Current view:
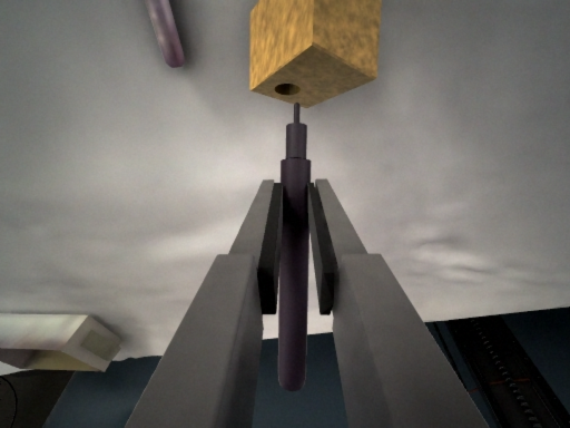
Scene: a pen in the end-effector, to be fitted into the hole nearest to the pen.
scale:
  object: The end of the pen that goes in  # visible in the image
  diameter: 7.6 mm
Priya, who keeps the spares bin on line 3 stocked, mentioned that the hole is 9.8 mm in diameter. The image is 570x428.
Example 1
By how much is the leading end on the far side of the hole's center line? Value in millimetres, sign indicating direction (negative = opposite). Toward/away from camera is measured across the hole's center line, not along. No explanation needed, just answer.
-5
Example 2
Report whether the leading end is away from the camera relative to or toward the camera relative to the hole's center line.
Toward
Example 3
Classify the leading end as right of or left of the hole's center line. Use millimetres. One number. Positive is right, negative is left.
4
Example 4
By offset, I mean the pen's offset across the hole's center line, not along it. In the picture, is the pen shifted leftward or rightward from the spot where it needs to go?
It's shifted rightward.
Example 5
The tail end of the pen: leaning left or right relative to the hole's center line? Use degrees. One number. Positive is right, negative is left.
0.4
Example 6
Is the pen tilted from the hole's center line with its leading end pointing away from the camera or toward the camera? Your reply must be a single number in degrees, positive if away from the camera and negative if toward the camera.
1.9
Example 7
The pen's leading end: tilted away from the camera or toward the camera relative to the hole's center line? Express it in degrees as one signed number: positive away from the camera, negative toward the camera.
1.9
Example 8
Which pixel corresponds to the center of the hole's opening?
[287, 89]
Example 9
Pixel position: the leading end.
[297, 102]
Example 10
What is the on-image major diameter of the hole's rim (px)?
26 px
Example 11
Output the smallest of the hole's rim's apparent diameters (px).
12 px
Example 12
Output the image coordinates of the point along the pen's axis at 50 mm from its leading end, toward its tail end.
[294, 240]
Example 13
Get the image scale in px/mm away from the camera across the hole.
1.2
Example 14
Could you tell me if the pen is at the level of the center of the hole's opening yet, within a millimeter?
No
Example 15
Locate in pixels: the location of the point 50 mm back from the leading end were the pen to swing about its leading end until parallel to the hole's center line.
[293, 239]
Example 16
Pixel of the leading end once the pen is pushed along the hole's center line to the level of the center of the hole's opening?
[297, 83]
